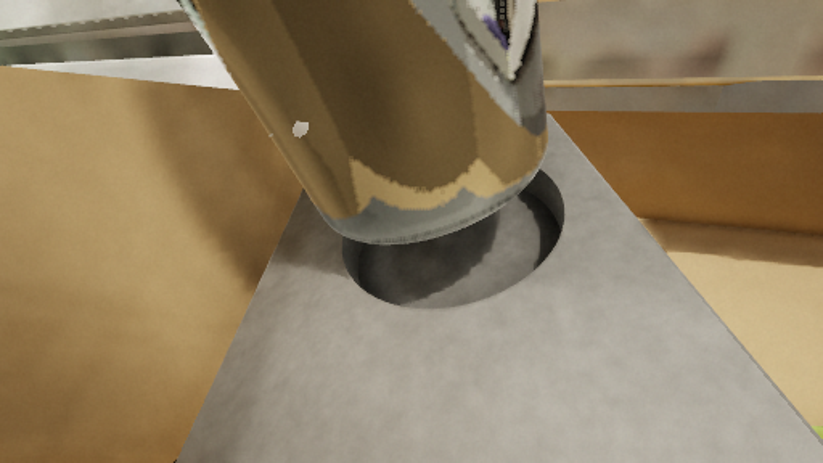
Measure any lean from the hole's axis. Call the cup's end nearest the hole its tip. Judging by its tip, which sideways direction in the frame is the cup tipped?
Right

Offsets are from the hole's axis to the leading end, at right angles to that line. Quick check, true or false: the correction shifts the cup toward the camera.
True

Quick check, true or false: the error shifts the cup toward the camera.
False

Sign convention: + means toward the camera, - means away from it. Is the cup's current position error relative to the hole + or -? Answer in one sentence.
The error is -.

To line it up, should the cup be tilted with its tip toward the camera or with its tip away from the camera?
Tilt it 9.6° with its tip away from the camera.

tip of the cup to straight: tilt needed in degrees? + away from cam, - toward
+9.6°

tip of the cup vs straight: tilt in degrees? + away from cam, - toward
-9.6°
